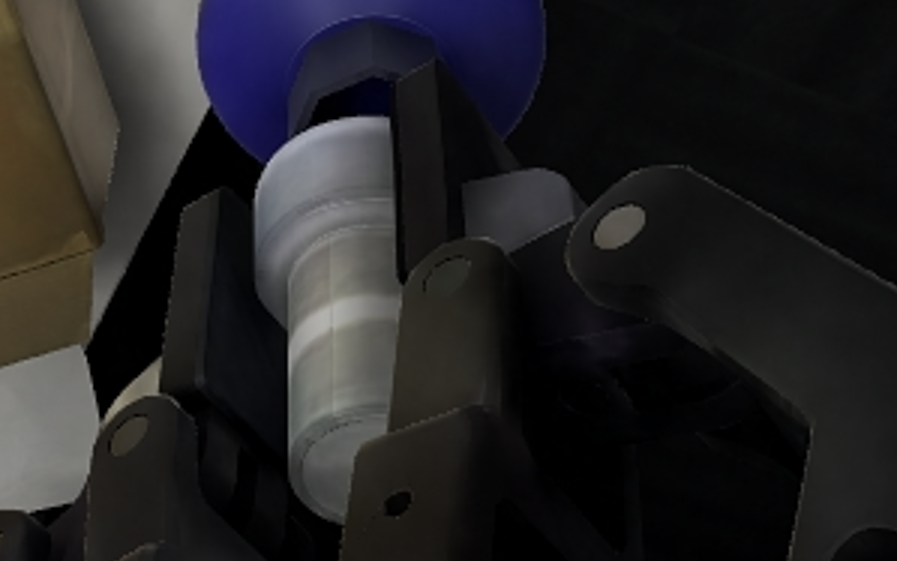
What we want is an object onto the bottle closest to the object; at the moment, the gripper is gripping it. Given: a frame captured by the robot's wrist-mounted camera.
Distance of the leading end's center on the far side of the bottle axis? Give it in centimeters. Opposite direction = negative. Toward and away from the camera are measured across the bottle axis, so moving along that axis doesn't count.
0.2
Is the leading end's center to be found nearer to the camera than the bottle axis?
no
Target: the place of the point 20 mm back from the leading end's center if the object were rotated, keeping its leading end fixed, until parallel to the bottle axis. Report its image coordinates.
[372, 308]
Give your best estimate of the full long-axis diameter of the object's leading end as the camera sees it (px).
225
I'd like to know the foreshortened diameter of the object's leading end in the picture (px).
174
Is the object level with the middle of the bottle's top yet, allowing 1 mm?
no
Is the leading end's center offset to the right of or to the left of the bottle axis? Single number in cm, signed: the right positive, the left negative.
-0.2
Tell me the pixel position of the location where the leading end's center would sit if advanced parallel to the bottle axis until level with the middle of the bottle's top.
[364, 154]
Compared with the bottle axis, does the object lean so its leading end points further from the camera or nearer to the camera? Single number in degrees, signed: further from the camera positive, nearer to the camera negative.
-1
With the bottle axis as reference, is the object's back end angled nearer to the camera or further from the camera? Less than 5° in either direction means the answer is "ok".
ok
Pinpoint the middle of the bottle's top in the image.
[376, 141]
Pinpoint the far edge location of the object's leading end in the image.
[371, 289]
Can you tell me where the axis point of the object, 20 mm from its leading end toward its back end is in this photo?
[371, 311]
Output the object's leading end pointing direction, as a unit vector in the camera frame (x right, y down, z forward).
[0.01, -0.61, 0.79]
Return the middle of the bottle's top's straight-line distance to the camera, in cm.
20.7 cm
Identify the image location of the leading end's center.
[367, 205]
